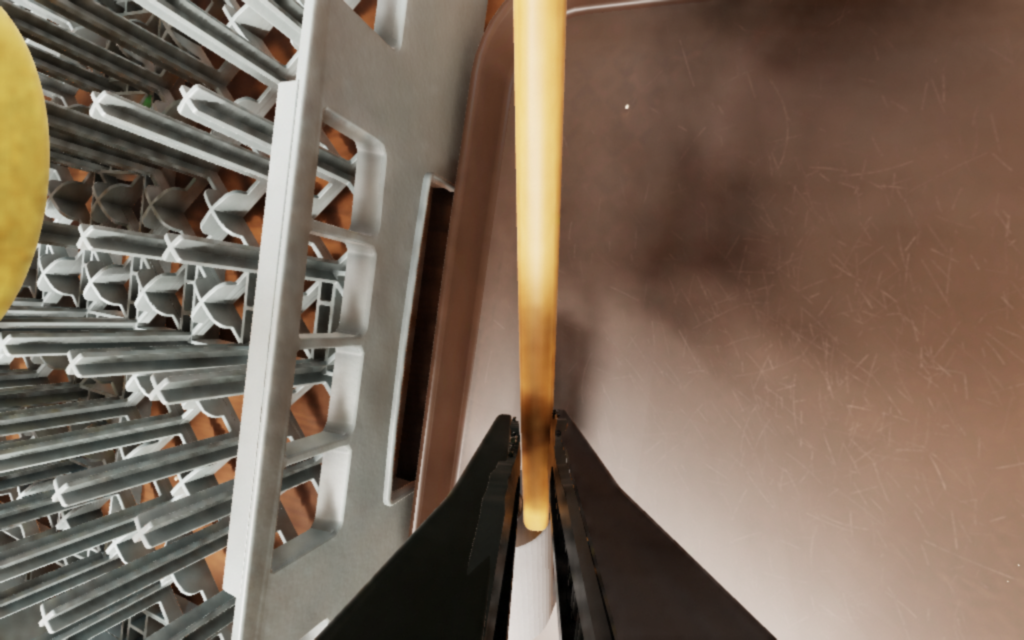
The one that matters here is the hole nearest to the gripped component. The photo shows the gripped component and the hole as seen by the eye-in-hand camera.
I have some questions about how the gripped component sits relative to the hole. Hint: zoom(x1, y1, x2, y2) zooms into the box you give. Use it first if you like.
zoom(430, 460, 590, 620)
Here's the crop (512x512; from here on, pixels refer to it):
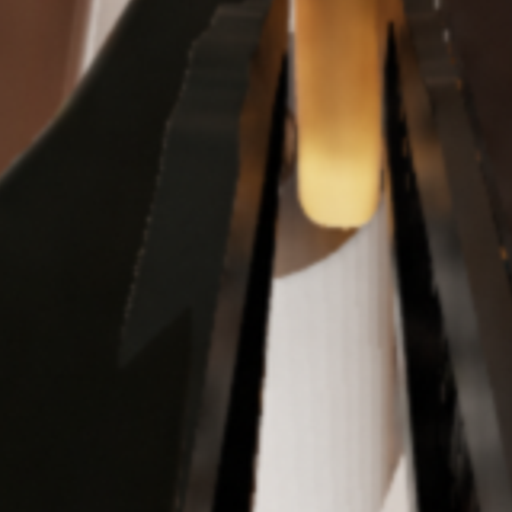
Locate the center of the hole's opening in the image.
(242, 143)
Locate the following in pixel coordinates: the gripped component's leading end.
(339, 196)
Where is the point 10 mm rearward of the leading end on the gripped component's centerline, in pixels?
(340, 122)
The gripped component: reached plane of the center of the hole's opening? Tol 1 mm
Yes
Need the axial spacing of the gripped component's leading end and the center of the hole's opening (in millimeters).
0.1
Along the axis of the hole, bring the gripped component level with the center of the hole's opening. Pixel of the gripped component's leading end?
(339, 197)
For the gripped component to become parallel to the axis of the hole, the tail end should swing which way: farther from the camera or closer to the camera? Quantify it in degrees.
1 deg farther
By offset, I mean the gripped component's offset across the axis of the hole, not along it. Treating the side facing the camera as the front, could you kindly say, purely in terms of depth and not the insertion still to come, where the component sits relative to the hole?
In front of it
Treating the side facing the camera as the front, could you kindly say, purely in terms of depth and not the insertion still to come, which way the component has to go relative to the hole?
Toward the back
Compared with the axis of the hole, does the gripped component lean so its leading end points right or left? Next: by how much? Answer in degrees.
1 deg left
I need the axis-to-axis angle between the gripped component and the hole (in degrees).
2
